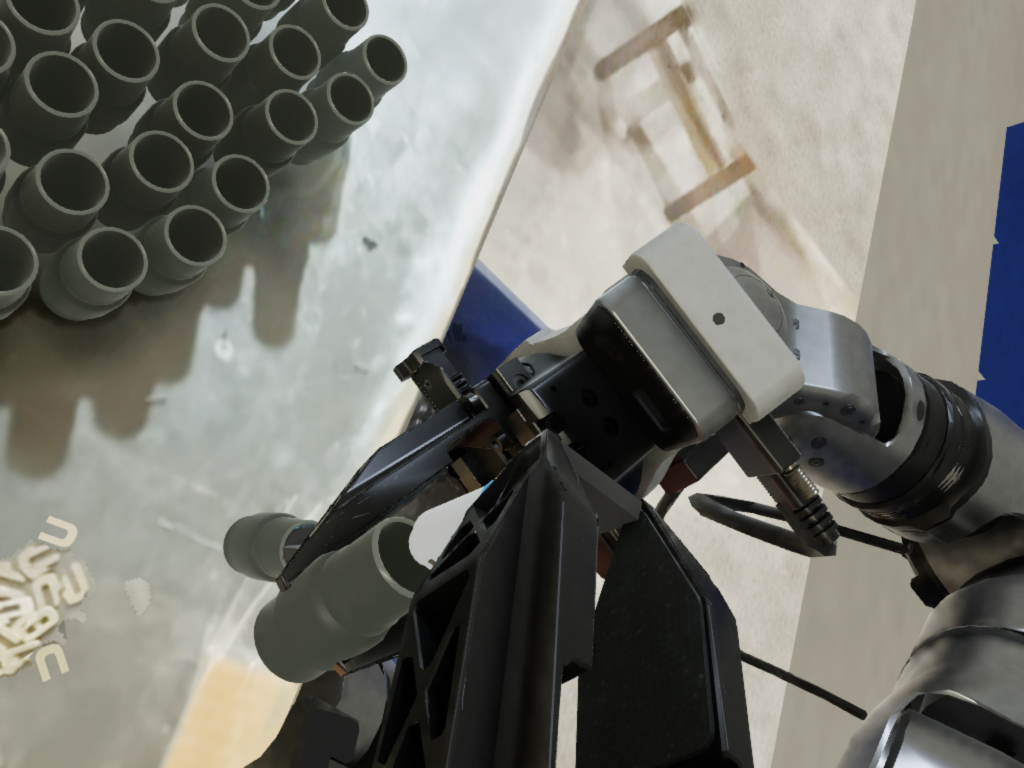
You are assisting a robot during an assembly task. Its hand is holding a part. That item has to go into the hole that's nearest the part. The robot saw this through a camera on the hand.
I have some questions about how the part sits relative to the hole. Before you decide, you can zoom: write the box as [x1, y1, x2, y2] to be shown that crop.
[350, 470, 490, 610]
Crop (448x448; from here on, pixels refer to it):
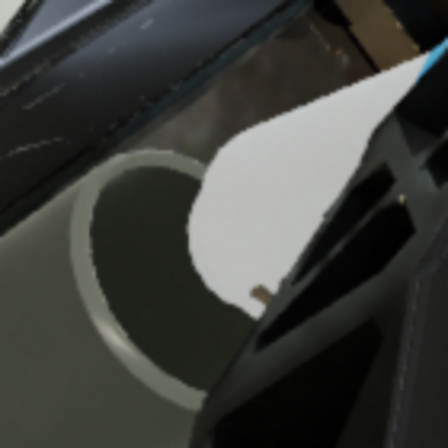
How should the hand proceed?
Tilt the part's rear end 9 degrees up in the image and 16 degrees away from the camera, pivoting on its leading end. Shift the part 2 mm toward the camera. Then guide it straight in.
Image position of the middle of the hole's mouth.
(194, 274)
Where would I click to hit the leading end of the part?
(246, 239)
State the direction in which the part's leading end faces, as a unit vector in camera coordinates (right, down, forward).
[-0.62, 0.34, 0.71]
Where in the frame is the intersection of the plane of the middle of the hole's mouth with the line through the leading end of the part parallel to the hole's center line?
(209, 266)
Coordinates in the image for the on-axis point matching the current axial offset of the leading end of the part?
(232, 246)
